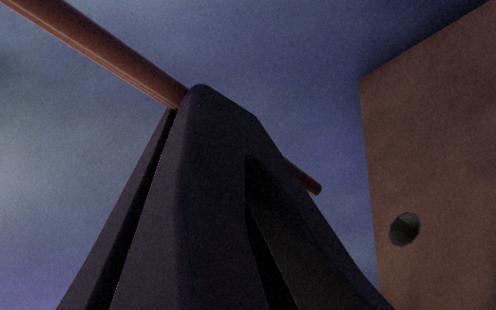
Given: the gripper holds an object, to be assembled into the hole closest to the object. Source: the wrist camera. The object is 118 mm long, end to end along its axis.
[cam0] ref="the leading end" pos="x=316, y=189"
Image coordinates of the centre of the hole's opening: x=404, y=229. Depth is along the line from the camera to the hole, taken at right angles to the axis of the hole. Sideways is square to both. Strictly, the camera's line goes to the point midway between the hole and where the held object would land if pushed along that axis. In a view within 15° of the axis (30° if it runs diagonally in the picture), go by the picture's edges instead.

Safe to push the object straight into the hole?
Not yet. Tilt the object's rear end 3 degrees further from the camera, pivoting on its leading end. Move the object 3.7 mm toward the top of the picture. Then push it straight in.
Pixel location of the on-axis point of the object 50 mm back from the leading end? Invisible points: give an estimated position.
x=103, y=48
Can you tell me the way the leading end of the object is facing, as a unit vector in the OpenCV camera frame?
[0.69, 0.44, 0.57]
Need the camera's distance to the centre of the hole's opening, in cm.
13.4 cm
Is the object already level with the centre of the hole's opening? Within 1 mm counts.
no
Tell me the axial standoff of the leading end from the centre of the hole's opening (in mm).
26.3 mm
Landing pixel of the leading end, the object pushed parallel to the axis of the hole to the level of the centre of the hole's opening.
x=394, y=242
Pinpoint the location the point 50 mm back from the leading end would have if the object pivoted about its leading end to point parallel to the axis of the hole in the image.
x=100, y=43
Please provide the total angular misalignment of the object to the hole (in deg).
3 degrees
